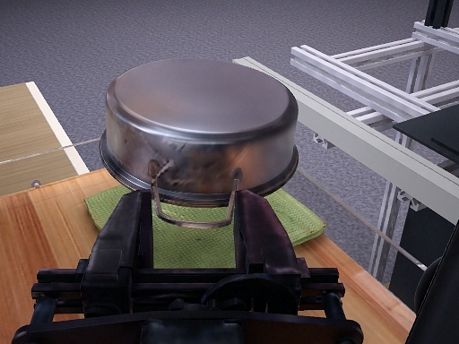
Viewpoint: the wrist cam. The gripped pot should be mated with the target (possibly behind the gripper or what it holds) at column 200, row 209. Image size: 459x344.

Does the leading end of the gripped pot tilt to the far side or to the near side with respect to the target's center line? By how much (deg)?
far side, 1°

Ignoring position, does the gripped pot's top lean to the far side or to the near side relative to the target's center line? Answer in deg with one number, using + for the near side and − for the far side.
1

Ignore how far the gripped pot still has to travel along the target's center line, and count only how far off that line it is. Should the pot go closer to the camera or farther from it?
Farther

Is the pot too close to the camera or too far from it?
Too close
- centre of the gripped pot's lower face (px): (199, 146)
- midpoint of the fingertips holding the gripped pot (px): (194, 212)
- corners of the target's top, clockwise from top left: (77, 197), (228, 145), (333, 222), (158, 308)
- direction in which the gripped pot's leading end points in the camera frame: [-0.09, 0.83, 0.55]

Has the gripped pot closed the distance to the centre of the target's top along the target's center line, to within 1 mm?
no
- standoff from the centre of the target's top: 52 mm
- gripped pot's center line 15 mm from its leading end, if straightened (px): (198, 119)
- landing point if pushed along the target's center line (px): (202, 227)
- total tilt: 5°
